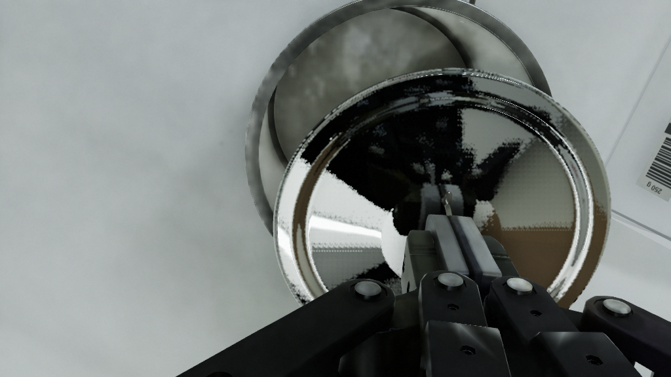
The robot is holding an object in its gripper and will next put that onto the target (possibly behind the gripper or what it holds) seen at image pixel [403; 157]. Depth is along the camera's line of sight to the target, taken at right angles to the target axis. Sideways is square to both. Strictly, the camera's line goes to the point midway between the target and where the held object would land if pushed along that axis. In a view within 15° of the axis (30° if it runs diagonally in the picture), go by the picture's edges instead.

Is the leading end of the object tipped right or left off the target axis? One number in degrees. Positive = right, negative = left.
7
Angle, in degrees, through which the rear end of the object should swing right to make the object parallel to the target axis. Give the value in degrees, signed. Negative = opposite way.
7
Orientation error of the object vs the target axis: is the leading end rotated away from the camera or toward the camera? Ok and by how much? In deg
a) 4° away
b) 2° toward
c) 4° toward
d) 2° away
b
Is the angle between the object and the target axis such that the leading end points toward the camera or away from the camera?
Toward
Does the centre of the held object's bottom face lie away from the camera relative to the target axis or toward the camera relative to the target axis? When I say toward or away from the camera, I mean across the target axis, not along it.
Away
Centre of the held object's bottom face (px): (439, 232)
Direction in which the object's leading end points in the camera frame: [0.02, -0.42, 0.91]
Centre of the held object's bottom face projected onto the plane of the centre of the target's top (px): (431, 219)
